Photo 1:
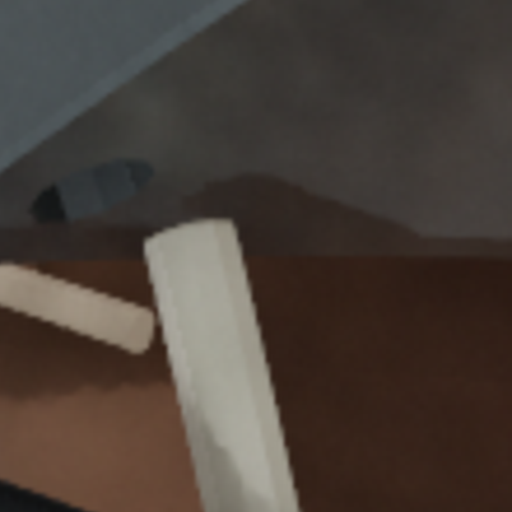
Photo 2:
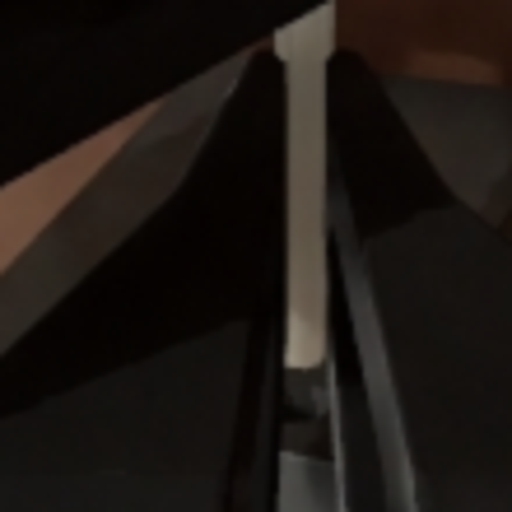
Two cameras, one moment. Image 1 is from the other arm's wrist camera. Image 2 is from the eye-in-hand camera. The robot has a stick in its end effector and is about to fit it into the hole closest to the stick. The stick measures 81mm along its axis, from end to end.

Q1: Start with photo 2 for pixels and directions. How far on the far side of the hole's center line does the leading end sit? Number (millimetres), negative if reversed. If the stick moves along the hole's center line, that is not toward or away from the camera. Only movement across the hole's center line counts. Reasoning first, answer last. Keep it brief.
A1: Photo 2: leading end at [300, 356], hole at [298, 403]
Photo 1: leading end at [187, 230], hole at [91, 191]
Let g be the gap along the axis, d the offset away from photo 2's camera, and s the offset to the right in photo 2
s ≈ 0.9 mm
In photo 2 it looks 4.5 mm out along the axis: 0.79 g + 0.62 d = 4.5
In photo 1 it looks 3.6 mm across the axis (right is positive): 0.96 d - 0.29 s = 3.6
Solving: g = 2.5 mm, d = 4.0 mm
Answer: 4.0

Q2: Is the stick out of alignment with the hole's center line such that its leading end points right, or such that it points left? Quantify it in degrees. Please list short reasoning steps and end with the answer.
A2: Leading end at [300, 356]
30 mm back along its center line: [303, 97]
If it were straight, that would be at [257, 92]
The difference has a component of 44.3 px right
At about 11.12 px/mm, that's 44.3 / 11.12 = 4.0 mm
Its back end leans asin(4.0 / 30) = 8° that way, so its leading end points left
Answer: left, 8°

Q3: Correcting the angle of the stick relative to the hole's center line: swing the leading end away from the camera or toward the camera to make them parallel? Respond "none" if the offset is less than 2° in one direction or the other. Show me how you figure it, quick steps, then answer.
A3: If it were straight, the stick would be seen about 53° from end-on
It's seen about 50° from end-on
Its back end leans 53 - 50 = 3° toward the camera, so its leading end points away from the camera
Answer: toward

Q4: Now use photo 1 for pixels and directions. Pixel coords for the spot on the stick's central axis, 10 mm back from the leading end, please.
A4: [236, 443]

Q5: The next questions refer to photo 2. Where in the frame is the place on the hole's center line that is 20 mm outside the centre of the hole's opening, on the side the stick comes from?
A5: [270, 232]

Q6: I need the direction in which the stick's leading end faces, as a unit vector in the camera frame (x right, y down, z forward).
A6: [0.02, 0.85, 0.53]

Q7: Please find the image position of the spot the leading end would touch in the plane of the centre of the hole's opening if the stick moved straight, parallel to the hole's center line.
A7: [303, 377]

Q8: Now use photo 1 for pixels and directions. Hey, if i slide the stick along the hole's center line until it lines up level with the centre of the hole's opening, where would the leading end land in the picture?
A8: [170, 181]
